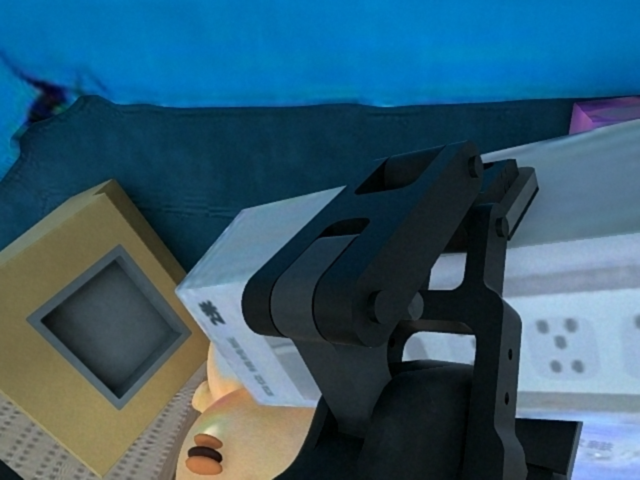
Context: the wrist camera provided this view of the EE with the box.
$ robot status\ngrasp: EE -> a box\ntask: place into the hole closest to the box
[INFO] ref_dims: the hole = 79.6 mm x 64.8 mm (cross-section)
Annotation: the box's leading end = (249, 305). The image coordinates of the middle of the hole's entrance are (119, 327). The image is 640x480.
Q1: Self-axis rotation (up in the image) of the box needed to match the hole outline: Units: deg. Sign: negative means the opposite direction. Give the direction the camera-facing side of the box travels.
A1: 0
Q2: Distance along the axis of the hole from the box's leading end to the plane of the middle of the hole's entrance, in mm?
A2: 139 mm
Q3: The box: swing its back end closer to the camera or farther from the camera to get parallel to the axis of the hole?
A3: Closer
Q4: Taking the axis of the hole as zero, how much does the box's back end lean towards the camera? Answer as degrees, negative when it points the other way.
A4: -11
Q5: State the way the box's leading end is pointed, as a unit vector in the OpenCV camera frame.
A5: [-0.85, 0.14, 0.51]
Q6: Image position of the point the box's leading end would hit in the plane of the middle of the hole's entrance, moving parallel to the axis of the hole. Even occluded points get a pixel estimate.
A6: (131, 291)
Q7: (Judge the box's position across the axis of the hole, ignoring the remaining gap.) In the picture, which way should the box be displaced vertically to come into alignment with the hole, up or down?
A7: Down
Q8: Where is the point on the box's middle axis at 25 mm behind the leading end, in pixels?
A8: (288, 302)
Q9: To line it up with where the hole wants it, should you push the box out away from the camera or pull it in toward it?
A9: Pull in
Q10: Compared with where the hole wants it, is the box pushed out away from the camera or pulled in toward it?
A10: Pushed out
